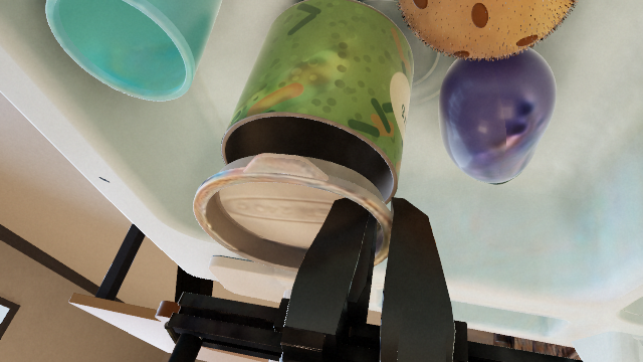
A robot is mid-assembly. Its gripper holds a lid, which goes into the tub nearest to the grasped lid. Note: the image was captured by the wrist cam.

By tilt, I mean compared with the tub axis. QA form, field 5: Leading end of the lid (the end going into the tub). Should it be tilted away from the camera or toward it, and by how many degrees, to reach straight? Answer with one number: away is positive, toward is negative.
-4°
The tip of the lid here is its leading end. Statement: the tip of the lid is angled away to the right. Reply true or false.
false
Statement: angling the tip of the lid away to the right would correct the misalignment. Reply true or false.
true
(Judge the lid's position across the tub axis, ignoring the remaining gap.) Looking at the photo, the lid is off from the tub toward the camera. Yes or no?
Yes
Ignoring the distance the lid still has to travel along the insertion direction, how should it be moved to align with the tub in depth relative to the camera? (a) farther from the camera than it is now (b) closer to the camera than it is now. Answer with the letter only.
a
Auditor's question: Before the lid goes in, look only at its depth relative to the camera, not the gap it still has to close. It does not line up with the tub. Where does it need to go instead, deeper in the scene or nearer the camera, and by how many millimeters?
Deeper in the scene, 1.3 mm
